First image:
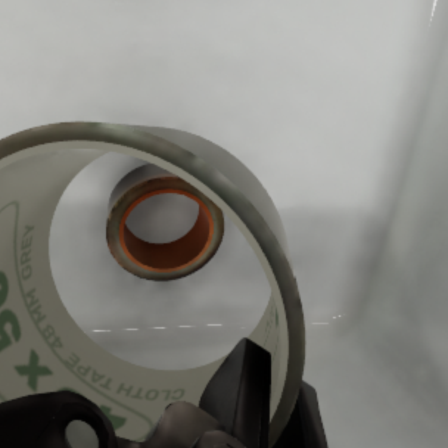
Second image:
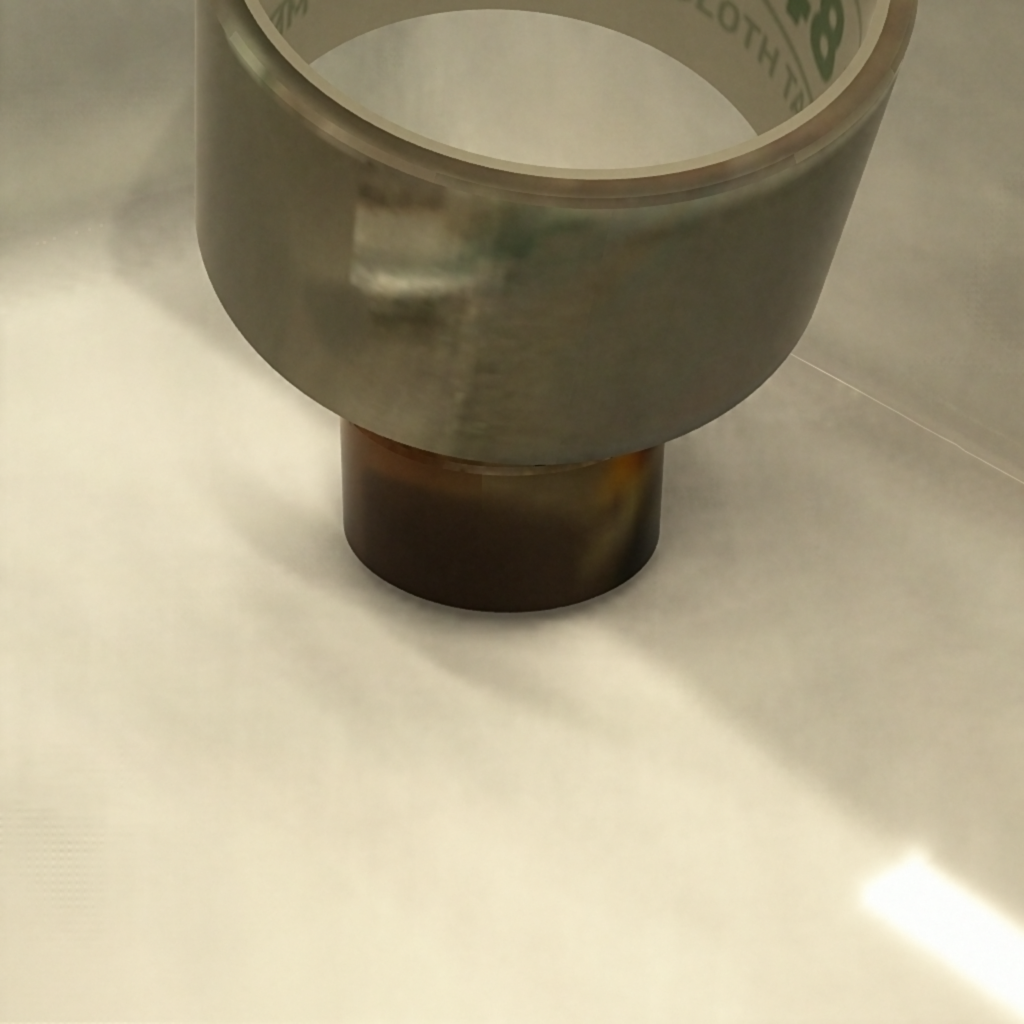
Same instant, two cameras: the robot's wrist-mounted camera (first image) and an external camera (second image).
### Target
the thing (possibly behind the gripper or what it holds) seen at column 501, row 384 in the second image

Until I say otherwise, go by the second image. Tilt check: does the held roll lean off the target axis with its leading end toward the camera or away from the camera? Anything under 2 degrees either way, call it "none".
away
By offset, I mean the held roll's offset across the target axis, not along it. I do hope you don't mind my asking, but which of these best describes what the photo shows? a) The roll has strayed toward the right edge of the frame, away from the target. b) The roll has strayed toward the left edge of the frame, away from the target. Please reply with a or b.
a
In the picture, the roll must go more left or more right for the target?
More left
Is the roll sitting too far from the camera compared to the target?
No
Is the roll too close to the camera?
Yes.
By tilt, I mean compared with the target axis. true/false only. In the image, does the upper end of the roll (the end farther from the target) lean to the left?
false
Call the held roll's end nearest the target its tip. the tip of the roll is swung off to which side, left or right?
left
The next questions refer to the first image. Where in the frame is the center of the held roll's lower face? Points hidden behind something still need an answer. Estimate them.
[158, 263]
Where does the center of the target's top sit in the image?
[167, 232]
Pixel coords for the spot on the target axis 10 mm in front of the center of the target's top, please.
[170, 243]
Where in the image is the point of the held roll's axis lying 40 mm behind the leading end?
[111, 320]
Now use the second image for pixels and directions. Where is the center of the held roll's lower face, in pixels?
[515, 207]
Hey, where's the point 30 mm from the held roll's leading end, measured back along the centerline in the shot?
[544, 41]
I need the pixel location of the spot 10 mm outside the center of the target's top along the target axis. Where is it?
[502, 323]
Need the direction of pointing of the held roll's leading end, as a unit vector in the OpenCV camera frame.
[-0.12, 0.57, 0.81]
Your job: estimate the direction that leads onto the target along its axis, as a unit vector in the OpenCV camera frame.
[-0.01, 0.84, 0.54]
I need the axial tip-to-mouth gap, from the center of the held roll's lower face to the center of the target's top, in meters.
0.0315 m
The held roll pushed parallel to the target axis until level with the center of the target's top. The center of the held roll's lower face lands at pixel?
[512, 410]
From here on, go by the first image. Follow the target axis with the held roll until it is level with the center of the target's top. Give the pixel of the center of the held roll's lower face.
[151, 224]
